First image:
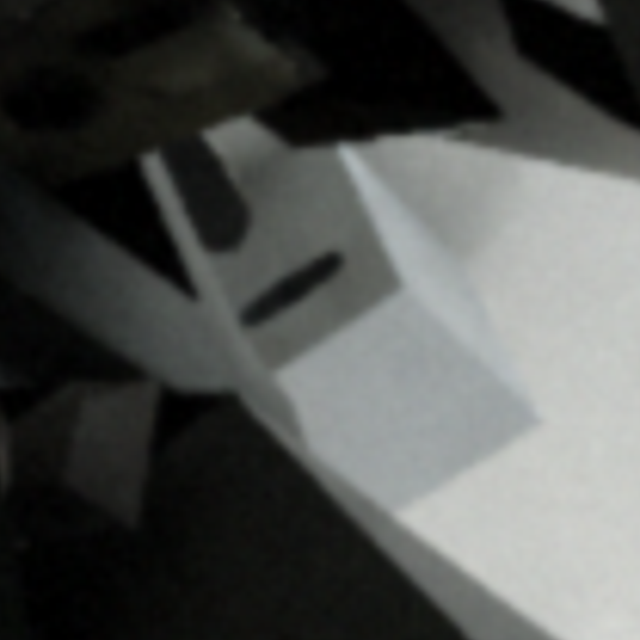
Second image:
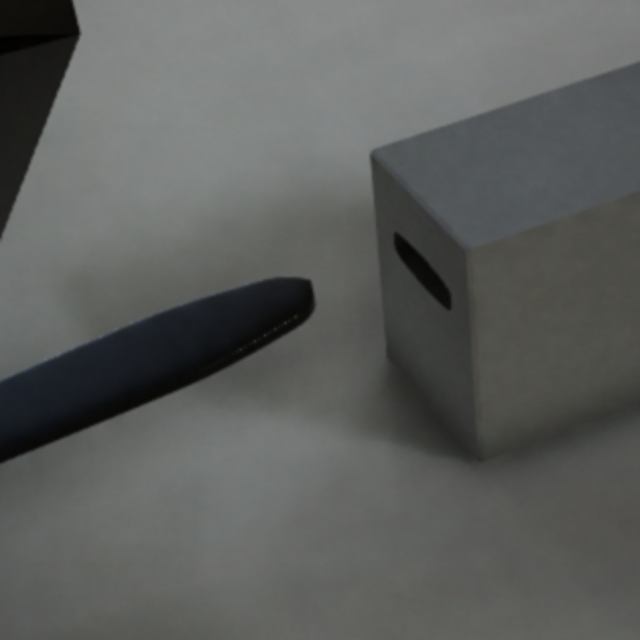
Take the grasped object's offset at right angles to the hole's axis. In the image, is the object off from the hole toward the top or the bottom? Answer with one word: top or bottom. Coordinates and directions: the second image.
top
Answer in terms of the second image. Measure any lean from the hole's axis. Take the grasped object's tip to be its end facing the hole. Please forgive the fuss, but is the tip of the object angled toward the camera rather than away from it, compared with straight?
Yes
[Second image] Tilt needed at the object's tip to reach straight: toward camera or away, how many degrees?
Away, 2°
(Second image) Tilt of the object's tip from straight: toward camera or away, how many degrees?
Toward, 2°
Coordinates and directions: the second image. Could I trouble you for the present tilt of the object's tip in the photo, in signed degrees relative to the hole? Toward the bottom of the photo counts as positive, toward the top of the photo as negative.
-4°
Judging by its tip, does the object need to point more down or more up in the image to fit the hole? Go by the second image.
down
